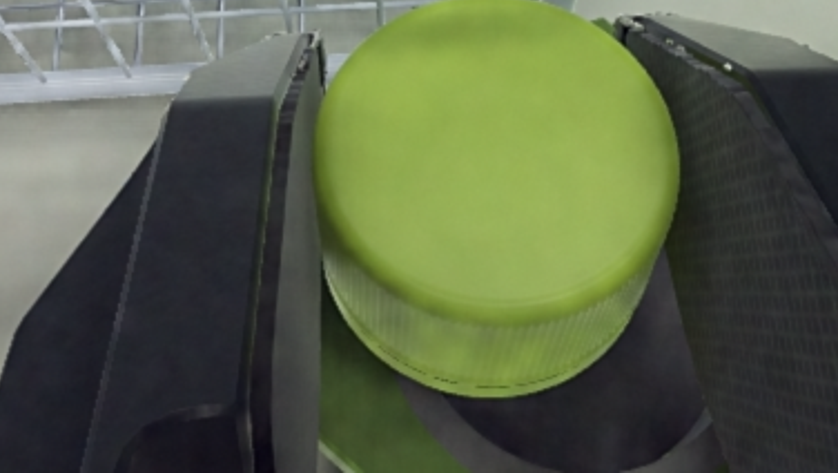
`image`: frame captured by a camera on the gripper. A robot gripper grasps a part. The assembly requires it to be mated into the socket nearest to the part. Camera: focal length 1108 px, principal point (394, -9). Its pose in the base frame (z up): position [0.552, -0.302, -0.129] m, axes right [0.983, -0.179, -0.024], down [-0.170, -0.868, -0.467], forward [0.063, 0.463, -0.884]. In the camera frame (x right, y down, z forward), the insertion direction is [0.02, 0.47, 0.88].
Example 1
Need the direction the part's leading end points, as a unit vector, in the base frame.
[-0.04, -0.13, -0.99]

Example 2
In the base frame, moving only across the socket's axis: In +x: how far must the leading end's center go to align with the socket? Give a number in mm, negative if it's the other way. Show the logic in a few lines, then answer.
Move right ≈ 8.9 mm, along [0.98, -0.18, 0.00]
Move down in the image ≈ 4.0 mm, along [-0.18, -0.98, 0.00]
x: 8.9 × 0.98 + 4.0 × -0.18 = 8.0 mm
So: +8.0

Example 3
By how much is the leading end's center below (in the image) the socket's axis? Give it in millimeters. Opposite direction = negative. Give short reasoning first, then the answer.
Leading end at (483, 232), socket at (578, 289)
Gap along the axis ≈ 5.0 mm
Pushed straight in, it lands at (480, 247)
Its miss has a component of 43.0 px up in the image
Scale that way ≈ 10.71 px/mm
Offset = 43.0 / 10.71 = 4.0 mm
So: -4.0

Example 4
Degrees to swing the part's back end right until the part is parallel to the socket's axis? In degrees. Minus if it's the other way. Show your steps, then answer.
Leading end at (483, 232)
10 mm back along its center line: (489, 184)
If it were straight, that would be at (488, 199)
The difference has a component of 1.3 px right
At about 12.06 px/mm, that's 1.3 / 12.06 = 0.1 mm
Its back end leans asin(0.1 / 10) = 1° that way, so its leading end points left
So: -1

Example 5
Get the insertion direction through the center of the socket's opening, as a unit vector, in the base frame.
[0.00, 0.00, -1.00]

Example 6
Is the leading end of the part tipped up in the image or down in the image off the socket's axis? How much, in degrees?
down, 8 deg

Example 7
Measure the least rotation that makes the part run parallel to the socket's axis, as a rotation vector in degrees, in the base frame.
[8, -2, 0]

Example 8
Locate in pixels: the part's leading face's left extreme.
(321, 233)

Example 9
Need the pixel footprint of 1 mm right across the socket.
10.8

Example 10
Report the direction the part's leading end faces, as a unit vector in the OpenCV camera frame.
[0.01, 0.58, 0.81]
